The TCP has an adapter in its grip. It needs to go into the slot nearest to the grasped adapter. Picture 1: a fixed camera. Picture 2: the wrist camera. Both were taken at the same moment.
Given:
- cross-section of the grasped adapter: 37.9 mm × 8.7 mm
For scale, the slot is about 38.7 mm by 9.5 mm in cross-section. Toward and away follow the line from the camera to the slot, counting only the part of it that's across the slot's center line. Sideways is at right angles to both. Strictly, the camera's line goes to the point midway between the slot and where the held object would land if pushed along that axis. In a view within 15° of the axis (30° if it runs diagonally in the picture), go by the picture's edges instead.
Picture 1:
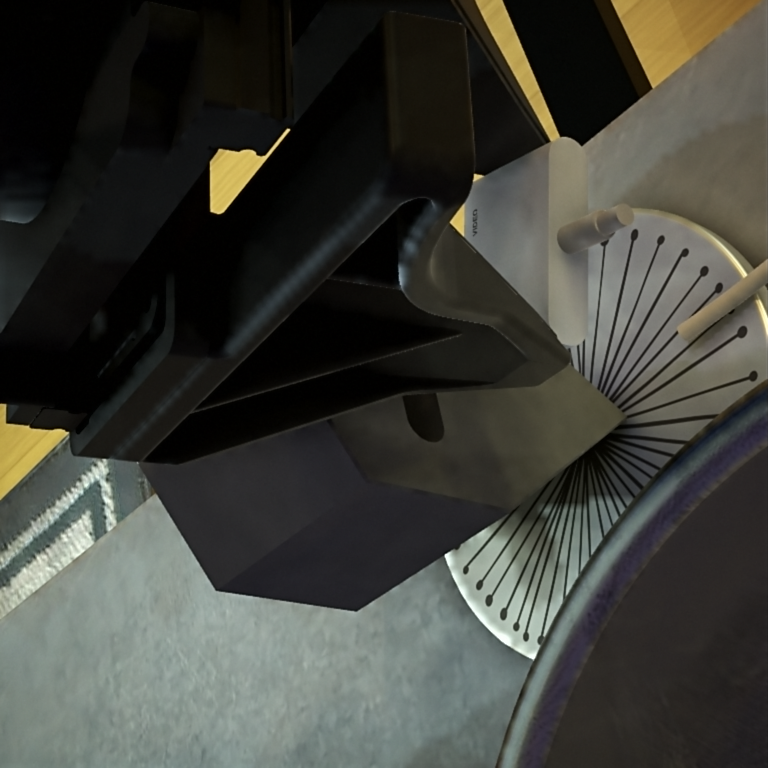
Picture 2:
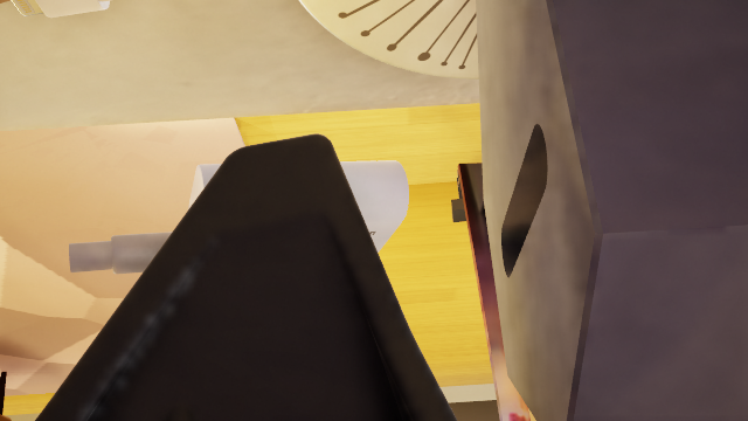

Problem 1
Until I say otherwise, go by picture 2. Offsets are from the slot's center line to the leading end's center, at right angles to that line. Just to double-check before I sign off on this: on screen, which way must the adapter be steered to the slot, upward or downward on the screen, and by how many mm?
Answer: Upward, 2.8 mm
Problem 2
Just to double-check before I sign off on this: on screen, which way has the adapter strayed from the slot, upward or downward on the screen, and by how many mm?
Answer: Downward, 2.8 mm
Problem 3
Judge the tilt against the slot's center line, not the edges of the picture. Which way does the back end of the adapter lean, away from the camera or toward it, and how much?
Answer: Toward the camera, 22 degrees.
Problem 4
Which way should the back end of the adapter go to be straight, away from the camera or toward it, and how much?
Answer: Away from the camera, 22 degrees.
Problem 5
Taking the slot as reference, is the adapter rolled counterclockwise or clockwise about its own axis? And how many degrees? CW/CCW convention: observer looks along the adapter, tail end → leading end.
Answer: 0°
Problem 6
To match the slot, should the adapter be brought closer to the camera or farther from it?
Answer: Closer
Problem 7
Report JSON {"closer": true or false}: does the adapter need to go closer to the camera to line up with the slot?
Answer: {"closer": true}
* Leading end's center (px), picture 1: [481, 277]
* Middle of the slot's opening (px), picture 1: [410, 355]
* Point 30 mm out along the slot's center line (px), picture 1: [515, 274]
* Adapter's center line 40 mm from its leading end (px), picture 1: [621, 217]
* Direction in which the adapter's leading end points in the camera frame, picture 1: [-0.53, 0.19, 0.83]
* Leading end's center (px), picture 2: [364, 238]
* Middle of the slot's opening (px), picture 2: [520, 210]
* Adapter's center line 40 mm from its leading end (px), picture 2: [79, 256]
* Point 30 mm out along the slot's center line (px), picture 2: [320, 222]
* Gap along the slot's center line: 23.6 mm
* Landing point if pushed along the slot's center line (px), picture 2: [519, 229]
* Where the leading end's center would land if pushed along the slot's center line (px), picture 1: [401, 340]
